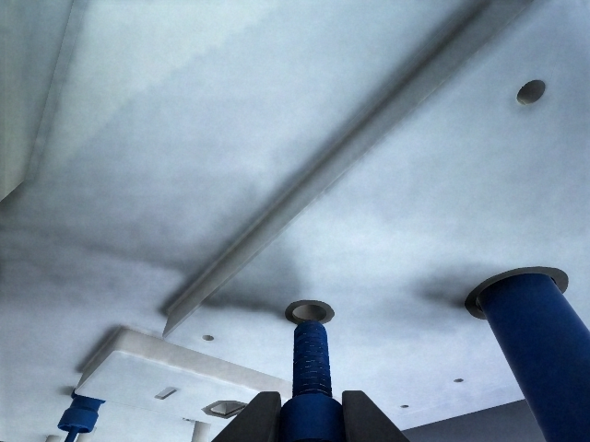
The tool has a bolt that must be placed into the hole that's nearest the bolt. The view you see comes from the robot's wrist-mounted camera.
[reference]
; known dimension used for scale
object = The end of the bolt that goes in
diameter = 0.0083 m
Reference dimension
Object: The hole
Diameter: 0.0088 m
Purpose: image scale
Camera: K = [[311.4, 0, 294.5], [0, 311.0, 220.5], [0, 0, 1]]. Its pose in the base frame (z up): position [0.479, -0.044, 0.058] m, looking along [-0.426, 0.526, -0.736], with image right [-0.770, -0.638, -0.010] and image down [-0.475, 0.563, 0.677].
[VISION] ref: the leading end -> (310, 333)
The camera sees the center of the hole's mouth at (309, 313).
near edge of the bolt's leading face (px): (310, 320)
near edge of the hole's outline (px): (309, 304)
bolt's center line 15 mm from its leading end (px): (311, 387)
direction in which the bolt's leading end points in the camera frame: [0.03, -0.44, 0.90]
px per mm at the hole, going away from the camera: 2.1
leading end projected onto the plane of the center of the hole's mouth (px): (310, 317)
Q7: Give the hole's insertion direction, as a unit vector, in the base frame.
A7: [0.00, 0.00, -1.00]
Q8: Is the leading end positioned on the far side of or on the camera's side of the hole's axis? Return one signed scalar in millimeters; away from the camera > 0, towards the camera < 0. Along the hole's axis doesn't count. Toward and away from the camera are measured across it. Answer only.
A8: +1.8
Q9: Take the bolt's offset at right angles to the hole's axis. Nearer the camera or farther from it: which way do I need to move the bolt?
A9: Nearer the camera.
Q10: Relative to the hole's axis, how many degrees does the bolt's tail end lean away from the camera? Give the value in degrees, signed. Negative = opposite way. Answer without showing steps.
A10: -17
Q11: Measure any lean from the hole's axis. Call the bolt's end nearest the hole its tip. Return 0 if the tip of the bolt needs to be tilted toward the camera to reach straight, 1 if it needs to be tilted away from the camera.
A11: 0
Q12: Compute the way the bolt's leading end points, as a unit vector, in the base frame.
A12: [-0.20, 0.21, -0.96]
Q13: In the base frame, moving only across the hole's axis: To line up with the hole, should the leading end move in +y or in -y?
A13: -y
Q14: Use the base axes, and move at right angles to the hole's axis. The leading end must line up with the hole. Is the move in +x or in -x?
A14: +x
